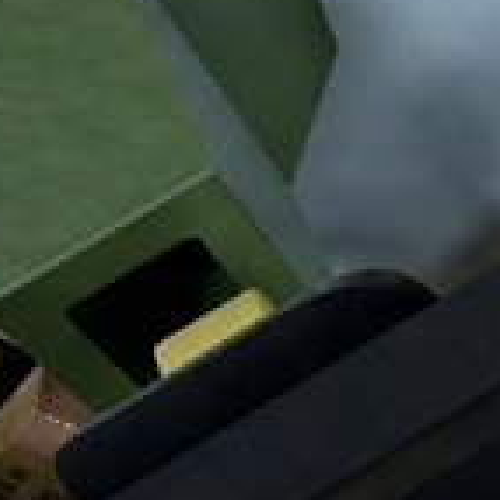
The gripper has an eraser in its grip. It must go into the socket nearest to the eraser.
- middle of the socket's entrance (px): (184, 333)
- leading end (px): (250, 370)
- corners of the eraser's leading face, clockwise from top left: (147, 343), (255, 279), (343, 395), (245, 453)
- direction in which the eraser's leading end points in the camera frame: [-0.37, -0.58, 0.73]
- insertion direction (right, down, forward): [-0.39, -0.64, 0.67]
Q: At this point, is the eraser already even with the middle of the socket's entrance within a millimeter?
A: no
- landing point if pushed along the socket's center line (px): (238, 342)
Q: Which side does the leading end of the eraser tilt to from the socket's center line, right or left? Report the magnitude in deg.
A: 0 deg
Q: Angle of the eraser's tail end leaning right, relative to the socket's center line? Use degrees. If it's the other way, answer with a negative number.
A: 0
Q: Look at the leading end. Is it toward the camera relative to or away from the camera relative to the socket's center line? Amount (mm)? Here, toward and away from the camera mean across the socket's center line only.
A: 6.0 mm away
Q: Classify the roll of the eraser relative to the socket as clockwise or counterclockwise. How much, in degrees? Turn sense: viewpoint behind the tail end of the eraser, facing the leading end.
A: 0 deg
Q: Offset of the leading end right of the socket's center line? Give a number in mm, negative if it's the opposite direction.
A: 5.4
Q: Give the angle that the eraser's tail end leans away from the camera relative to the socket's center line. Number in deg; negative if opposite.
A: -5
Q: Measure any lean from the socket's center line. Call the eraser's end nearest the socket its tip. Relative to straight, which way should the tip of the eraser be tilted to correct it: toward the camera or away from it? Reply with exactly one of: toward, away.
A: toward
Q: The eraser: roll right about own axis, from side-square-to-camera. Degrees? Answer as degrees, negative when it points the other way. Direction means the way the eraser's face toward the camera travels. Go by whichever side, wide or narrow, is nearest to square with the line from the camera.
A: -11
